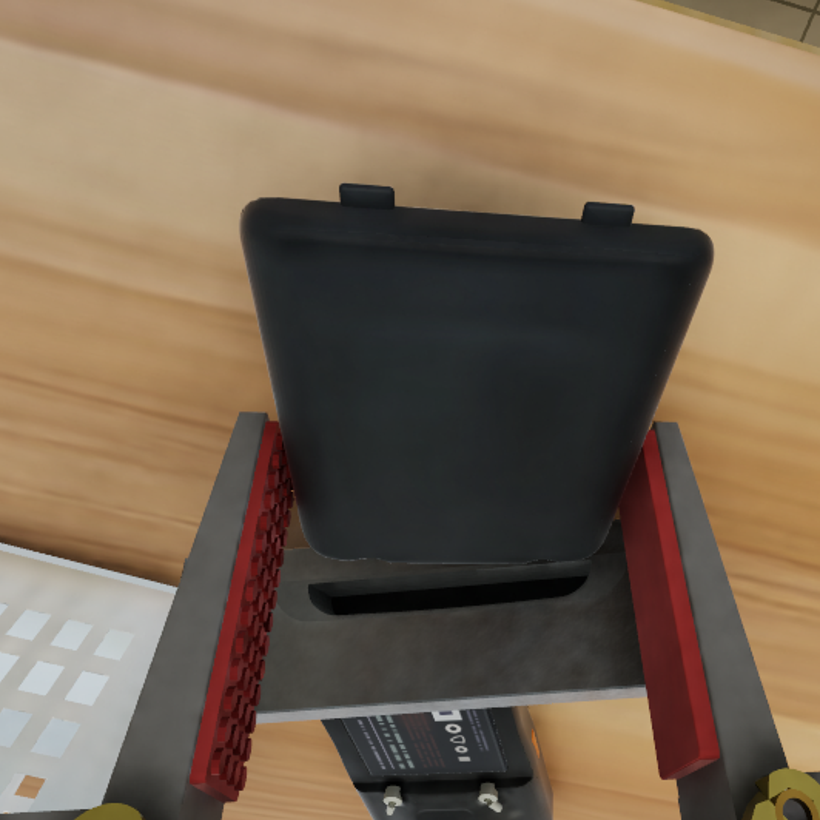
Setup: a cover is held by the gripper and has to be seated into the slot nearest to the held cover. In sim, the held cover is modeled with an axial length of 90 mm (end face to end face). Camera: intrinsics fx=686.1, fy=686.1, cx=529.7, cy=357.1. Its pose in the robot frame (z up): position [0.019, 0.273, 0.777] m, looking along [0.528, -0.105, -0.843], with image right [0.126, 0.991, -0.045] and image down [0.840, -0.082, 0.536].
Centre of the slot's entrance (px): (447, 590)
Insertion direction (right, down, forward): [0.13, 0.51, 0.85]
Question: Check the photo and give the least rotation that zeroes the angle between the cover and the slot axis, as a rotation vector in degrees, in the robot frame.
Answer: [7, 14, 13]
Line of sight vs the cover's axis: 28.6°
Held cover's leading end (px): (457, 553)
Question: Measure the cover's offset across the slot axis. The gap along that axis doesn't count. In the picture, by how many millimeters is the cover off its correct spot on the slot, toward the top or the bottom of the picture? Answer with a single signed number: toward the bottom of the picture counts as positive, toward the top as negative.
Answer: -5.6 mm
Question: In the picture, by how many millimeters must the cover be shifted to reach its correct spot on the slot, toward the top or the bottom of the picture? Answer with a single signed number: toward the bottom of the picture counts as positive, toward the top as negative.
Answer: +5.6 mm
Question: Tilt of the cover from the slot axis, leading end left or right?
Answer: Left
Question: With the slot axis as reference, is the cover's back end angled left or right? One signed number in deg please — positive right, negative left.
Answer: 14.5
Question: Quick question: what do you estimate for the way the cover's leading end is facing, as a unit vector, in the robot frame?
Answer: [0.94, -0.25, -0.21]
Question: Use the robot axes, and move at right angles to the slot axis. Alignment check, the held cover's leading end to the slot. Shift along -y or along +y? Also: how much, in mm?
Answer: -y, 4.4 mm
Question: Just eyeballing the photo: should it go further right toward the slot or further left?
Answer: It should go further left.
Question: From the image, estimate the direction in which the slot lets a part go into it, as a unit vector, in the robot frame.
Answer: [0.89, 0.00, -0.45]
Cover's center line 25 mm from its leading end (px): (463, 490)
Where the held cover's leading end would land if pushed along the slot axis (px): (466, 564)
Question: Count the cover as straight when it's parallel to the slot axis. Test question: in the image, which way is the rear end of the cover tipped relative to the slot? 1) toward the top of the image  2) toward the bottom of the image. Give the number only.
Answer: 1
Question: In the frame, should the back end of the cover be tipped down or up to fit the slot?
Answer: down
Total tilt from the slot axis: 20.1°
